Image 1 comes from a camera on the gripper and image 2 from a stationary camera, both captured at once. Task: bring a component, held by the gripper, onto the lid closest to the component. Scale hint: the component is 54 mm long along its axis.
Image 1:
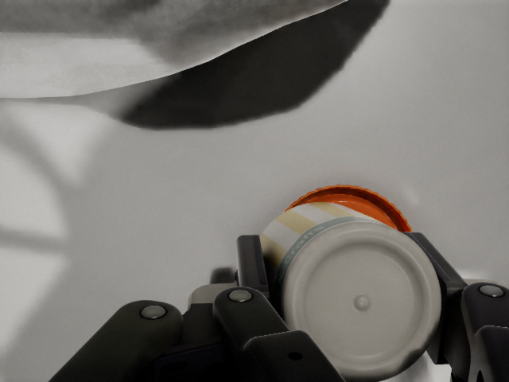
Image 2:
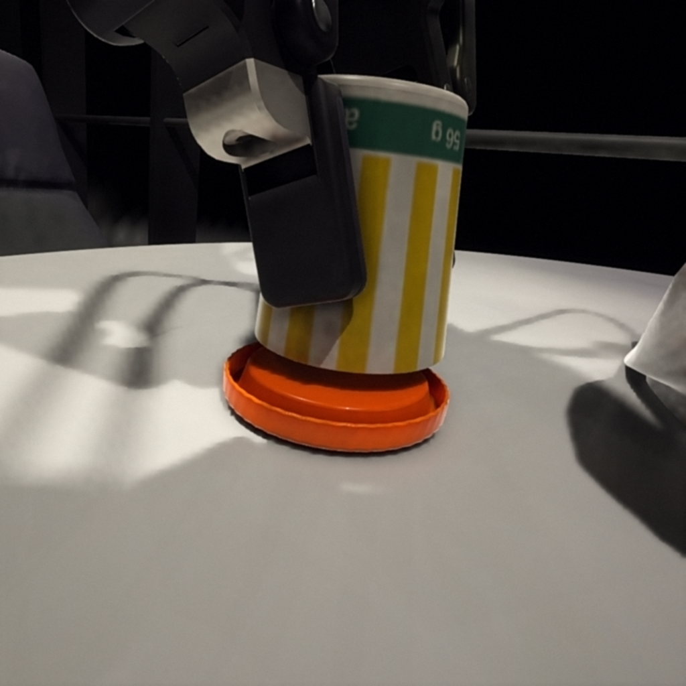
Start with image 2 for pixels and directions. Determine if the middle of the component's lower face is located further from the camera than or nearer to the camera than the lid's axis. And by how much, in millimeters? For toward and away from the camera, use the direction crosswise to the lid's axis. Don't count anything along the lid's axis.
9 mm further

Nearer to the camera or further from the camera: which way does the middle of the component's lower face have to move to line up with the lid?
Nearer

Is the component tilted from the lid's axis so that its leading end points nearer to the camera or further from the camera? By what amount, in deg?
0.4° further

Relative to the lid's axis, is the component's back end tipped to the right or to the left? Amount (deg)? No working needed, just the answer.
1.3° left

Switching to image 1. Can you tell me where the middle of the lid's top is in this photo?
[343, 262]

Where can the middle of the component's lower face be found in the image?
[320, 273]

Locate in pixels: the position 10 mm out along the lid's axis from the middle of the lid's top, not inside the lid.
[350, 265]

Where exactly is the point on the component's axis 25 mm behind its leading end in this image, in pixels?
[337, 285]

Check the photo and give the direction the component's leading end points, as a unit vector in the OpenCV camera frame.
[-0.07, 0.01, 1.00]

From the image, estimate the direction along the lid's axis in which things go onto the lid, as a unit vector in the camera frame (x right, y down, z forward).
[-0.05, 0.03, 1.00]

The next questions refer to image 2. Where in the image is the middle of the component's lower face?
[349, 337]

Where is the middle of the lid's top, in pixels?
[339, 366]

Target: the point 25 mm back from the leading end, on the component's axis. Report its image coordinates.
[362, 234]

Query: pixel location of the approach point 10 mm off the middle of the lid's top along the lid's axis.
[344, 325]

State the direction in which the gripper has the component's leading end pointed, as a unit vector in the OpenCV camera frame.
[-0.11, 0.94, 0.32]

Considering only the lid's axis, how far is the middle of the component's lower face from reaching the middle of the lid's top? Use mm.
5 mm

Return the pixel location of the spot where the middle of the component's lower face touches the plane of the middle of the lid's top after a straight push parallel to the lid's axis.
[347, 355]

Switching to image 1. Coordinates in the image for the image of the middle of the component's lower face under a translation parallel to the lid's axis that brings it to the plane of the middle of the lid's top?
[318, 272]
